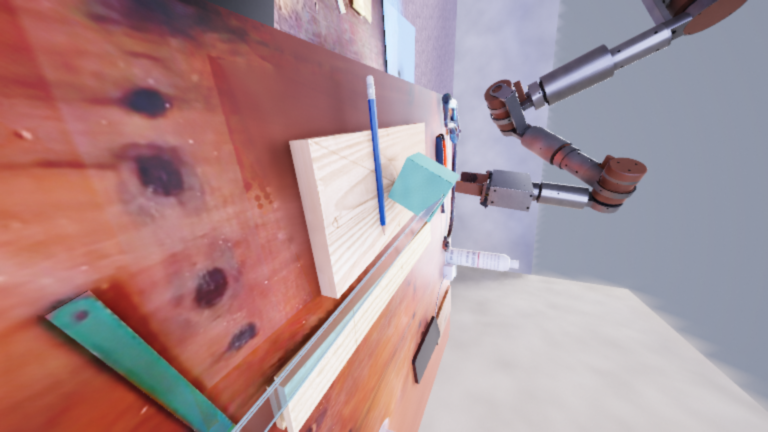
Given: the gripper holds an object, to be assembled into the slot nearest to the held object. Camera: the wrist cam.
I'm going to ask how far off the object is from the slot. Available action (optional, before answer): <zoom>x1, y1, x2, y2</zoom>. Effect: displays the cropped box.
<zoom>380, 180, 480, 280</zoom>
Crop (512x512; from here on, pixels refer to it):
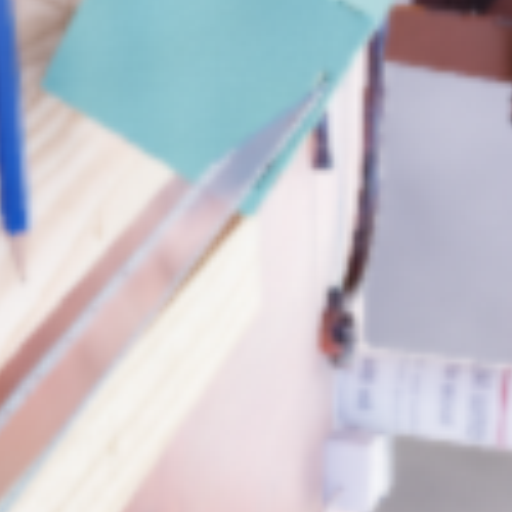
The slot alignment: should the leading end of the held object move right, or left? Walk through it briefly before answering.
Leading end at [269, 124], slot at [289, 130]
Gap along the axis ≈ 3.8 mm
Pushed straight in, it lands at [273, 119]
Its miss has a component of 17.1 px left
Scale that way ≈ 4.36 px/mm
Offset = 17.1 / 4.36 = 3.9 mm
Answer: right
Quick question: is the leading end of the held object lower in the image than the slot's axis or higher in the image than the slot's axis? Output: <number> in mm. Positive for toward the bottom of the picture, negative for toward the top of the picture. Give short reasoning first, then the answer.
Leading end at [269, 124], slot at [289, 130]
Gap along the axis ≈ 3.8 mm
Pushed straight in, it lands at [273, 119]
Its miss has a component of 9.0 px toward the top of the picture
Scale that way ≈ 4.12 px/mm
Offset = 9.0 / 4.12 = 2.2 mm
Answer: -2.2
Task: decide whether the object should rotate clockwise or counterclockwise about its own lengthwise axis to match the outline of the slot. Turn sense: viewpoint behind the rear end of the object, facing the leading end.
counterclockwise
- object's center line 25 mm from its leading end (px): [239, 160]
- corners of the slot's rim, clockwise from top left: [323, 68], [330, 72], [257, 190], [250, 185]
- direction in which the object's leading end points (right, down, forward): [0.41, -0.34, 0.84]
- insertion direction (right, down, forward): [0.41, -0.35, 0.84]
